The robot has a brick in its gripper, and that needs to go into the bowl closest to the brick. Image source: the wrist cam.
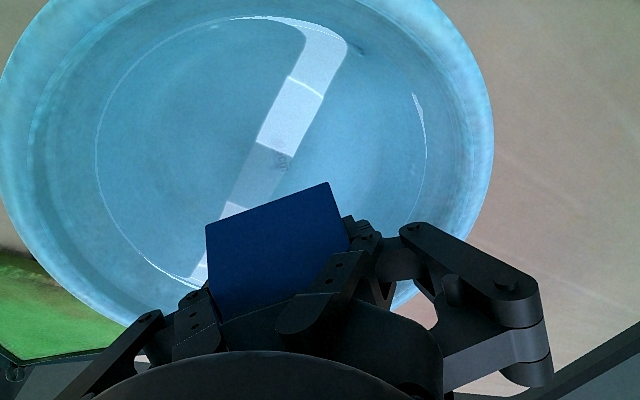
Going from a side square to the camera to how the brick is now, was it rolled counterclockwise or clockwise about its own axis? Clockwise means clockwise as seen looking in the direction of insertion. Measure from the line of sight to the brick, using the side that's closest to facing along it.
counterclockwise
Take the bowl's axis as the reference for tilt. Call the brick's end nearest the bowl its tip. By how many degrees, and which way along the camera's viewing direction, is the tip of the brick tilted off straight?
23° toward the camera
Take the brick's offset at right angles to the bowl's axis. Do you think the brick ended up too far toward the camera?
Yes
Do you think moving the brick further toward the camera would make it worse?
Yes
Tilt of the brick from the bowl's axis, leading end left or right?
left
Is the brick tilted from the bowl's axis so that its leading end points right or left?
left
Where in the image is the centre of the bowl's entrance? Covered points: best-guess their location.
(279, 215)
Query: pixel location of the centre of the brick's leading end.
(284, 230)
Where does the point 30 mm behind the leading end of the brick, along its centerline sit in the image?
(296, 280)
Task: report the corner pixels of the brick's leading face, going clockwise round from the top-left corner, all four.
(199, 225), (328, 180), (346, 233), (254, 264)
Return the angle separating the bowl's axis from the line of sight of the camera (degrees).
37°
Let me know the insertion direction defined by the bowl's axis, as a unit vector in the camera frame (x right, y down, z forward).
[-0.17, -0.55, 0.82]
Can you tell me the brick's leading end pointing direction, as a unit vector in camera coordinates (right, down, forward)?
[-0.26, -0.82, 0.52]
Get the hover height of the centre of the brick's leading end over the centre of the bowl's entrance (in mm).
16.3 mm
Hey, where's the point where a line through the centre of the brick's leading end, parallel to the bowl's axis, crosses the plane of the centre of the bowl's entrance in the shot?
(283, 213)
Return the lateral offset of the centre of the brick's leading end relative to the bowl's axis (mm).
2.7 mm
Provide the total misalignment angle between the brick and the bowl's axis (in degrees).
23°
